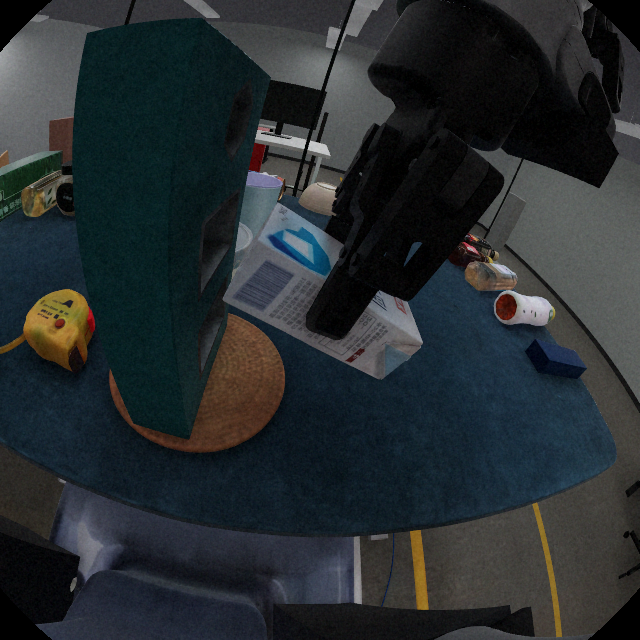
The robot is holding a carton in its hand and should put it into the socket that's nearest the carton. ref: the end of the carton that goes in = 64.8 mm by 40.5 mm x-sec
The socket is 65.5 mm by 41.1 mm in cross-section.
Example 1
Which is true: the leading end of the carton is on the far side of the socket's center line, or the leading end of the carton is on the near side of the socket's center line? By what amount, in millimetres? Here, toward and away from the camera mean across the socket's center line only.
Unclear from this view: somewhere between 18 mm to the near side and 6 mm to the near side. I'd look again from closer, or from another side.

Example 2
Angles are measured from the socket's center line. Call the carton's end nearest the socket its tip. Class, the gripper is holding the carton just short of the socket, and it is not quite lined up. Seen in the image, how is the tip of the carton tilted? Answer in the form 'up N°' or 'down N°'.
up 18°

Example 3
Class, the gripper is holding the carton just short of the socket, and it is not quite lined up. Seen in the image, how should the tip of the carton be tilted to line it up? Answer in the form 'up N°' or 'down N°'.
down 18°

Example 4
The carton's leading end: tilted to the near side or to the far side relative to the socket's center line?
near side
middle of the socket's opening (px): [220, 236]
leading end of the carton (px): [251, 244]
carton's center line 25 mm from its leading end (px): [288, 266]
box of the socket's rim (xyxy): [200, 191, 239, 294]
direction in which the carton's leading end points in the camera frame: [-0.82, -0.45, -0.35]
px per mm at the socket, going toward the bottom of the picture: 1.7
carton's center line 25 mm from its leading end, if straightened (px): [294, 254]
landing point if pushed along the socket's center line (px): [216, 237]
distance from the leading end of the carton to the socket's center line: 9 mm
